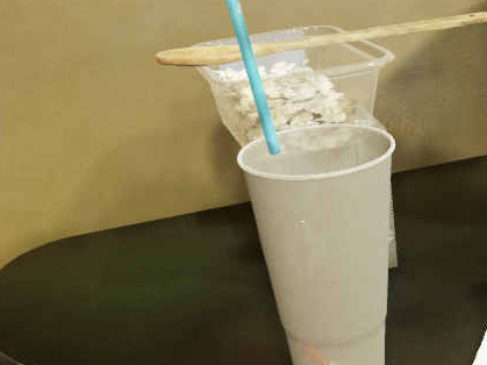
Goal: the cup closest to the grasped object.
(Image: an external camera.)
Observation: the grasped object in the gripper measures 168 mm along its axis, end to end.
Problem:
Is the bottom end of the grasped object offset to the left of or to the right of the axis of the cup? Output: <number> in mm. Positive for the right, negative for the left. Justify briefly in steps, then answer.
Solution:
Lower end at (275, 154), cup at (315, 147)
Gap along the axis ≈ 2.9 mm
Pushed straight in, it lands at (276, 158)
Its miss has a component of 40.3 px to the left
Scale that way ≈ 1.62 px/mm
Offset = 40.3 / 1.62 = 24.9 mm
So: -24.9
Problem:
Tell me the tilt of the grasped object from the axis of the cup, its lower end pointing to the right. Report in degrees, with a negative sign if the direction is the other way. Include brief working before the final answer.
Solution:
Lower end at (275, 154)
50 mm back along its center line: (253, 74)
If it were straight, that would be at (266, 74)
The difference has a component of 13.5 px to the left
At about 1.68 px/mm, that's 13.5 / 1.68 = 8.0 mm
Its upper end leans asin(8.0 / 50) = 9° that way, so its lower end points to the right
So: 9
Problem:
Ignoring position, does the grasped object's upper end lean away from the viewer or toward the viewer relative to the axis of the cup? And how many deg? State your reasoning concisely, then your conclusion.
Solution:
If it were straight, the grasped object would be seen about 71° from end-on
It's seen about 88° from end-on
Its upper end leans 88 - 71 = 17° away from the viewer, so its lower end points toward the viewer
So: Away, 17 degrees
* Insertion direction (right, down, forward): [0.10, 0.95, 0.29]
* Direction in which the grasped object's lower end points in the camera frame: [0.27, 0.96, 0.02]
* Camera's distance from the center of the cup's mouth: 50.2 cm
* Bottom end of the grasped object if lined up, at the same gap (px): (315, 143)
